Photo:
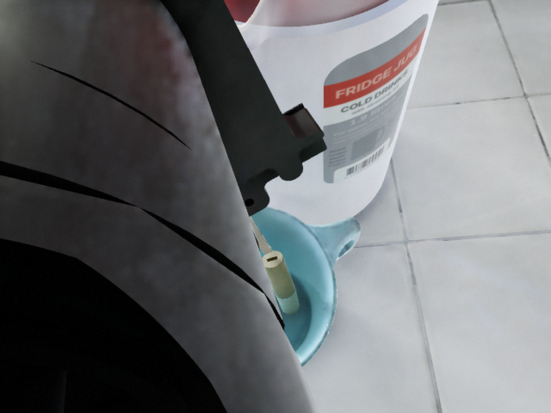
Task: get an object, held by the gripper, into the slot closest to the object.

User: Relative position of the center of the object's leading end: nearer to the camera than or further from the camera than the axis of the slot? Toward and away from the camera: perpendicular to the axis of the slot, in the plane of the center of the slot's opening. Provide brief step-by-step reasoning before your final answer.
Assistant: Leading end at (268, 252), slot at (272, 259)
Gap along the axis ≈ 3.5 mm
Pushed straight in, it lands at (270, 256)
Its miss has a component of 2.6 px further from the camera
Scale that way ≈ 1.35 px/mm
Offset = 2.6 / 1.35 = 1.9 mm
So: Further

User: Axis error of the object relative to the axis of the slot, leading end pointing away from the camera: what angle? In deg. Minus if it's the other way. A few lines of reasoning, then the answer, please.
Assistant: If it were straight, the object would be seen about 46° from end-on
It's seen about 58° from end-on
Its back end leans 58 - 46 = 12° further from the camera, so its leading end points nearer to the camera
So: -12

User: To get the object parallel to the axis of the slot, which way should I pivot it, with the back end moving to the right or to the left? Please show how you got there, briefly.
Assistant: Leading end at (268, 252)
10 mm back along its center line: (259, 238)
If it were straight, that would be at (263, 239)
The difference has a component of 3.1 px to the left
At about 1.96 px/mm, that's 3.1 / 1.96 = 1.6 mm
Its back end leans asin(1.6 / 10) = 9° that way, so its leading end points to the right
So: Right
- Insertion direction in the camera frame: [0.27, 0.73, 0.63]
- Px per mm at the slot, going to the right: 1.9
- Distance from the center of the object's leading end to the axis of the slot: 2.0 mm
